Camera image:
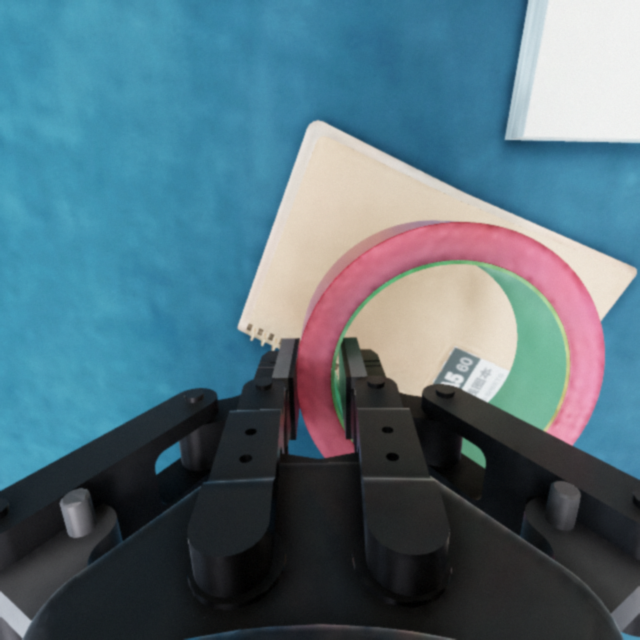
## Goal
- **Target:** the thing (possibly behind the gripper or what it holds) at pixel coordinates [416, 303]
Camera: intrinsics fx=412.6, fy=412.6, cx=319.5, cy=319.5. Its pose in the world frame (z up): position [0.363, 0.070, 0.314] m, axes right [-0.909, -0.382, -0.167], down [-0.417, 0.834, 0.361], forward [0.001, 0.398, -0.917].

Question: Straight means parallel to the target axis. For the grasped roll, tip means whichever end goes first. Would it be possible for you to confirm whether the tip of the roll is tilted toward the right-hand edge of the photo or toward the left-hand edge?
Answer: It is tilted toward the left-hand edge.

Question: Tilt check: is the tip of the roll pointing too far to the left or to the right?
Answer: left

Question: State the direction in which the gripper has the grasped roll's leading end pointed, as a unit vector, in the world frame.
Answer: [0.10, 0.18, -0.98]

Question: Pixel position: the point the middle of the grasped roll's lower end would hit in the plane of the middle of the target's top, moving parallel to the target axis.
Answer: x=414, y=281

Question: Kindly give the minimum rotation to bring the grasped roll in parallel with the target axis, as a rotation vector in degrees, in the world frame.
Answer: [-10, 6, 0]

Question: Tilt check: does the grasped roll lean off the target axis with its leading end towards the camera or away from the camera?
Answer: Away

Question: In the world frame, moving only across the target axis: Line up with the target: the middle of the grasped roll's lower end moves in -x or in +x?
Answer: -x

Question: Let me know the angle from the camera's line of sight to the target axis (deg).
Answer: 19°

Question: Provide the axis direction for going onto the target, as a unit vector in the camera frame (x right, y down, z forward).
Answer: [0.17, -0.36, 0.92]

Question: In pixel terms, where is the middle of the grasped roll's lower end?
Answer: x=424, y=346

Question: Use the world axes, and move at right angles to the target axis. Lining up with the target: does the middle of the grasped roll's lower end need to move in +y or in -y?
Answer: +y

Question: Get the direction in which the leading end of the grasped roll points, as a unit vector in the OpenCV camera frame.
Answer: [0.00, -0.25, 0.97]

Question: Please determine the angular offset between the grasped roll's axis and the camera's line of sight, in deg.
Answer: 23°

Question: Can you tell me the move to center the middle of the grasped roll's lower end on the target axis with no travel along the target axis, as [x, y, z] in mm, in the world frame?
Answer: [-8.3, 12.5, 0.0]

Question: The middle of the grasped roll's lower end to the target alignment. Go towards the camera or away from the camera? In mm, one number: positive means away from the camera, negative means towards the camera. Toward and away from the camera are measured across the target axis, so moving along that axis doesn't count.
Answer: +15.0

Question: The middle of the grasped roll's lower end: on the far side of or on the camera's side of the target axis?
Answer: Camera's side
